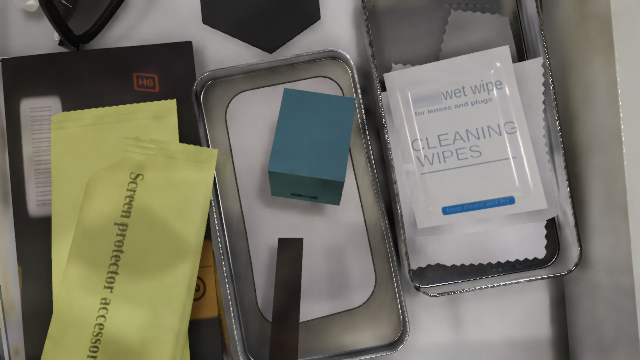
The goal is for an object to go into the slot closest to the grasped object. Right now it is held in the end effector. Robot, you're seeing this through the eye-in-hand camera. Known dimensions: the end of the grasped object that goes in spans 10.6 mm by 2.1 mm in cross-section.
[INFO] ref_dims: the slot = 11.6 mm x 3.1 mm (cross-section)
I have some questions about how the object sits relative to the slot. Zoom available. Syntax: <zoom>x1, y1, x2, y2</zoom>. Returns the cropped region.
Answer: <zoom>200, 150, 370, 320</zoom>
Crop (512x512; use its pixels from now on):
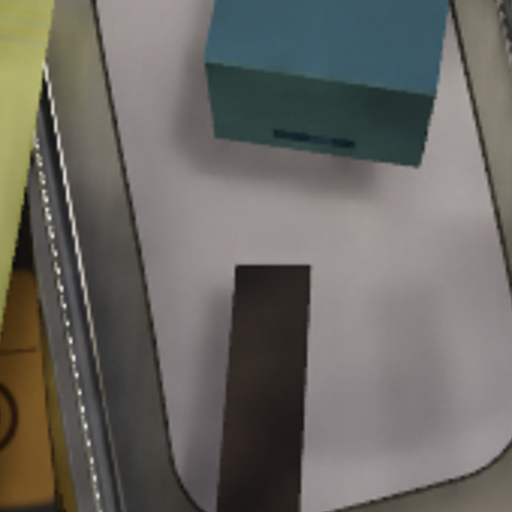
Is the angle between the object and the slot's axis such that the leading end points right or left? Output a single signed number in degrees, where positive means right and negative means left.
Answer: -6
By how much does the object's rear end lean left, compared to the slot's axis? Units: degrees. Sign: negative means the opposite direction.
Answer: -6
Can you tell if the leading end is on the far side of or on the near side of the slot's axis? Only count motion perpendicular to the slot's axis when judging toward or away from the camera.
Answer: Far side
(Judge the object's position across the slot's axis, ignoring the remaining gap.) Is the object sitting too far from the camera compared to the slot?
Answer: Yes
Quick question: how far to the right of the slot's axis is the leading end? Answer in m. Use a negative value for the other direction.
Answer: -0.003
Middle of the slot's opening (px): x=314, y=139
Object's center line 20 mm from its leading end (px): x=265, y=410
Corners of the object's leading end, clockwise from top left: x=235, y=260, x=311, y=264, x=310, y=268, x=235, y=264
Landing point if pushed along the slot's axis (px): x=293, y=151
